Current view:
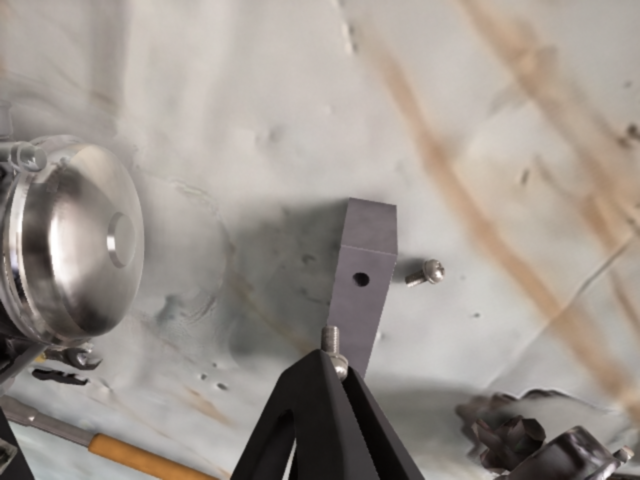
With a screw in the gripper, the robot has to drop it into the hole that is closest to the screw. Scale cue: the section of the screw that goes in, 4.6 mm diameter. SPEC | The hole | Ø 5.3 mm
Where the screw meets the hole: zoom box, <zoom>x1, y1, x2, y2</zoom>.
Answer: <zoom>270, 240, 400, 370</zoom>
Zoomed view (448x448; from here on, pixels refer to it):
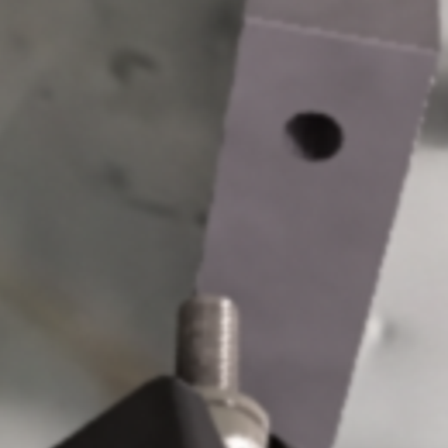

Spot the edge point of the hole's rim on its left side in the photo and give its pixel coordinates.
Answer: [281, 132]

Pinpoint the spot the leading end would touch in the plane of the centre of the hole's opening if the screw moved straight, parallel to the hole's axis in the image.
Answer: [235, 146]

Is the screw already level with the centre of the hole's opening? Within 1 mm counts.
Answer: no

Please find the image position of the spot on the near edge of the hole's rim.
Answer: [316, 112]

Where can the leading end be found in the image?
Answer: [207, 310]

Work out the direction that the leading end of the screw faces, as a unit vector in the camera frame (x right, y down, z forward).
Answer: [0.04, -0.63, 0.77]

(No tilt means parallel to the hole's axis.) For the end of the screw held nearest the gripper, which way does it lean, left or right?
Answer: right

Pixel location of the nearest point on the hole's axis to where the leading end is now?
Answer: [296, 302]

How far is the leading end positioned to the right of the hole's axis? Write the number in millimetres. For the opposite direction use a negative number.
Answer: -6.5

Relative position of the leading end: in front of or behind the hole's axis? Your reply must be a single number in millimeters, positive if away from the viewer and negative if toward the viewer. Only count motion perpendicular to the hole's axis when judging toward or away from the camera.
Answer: 2.2

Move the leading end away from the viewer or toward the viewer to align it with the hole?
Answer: toward

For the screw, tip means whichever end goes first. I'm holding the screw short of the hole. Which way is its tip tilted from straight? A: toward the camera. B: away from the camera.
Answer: A
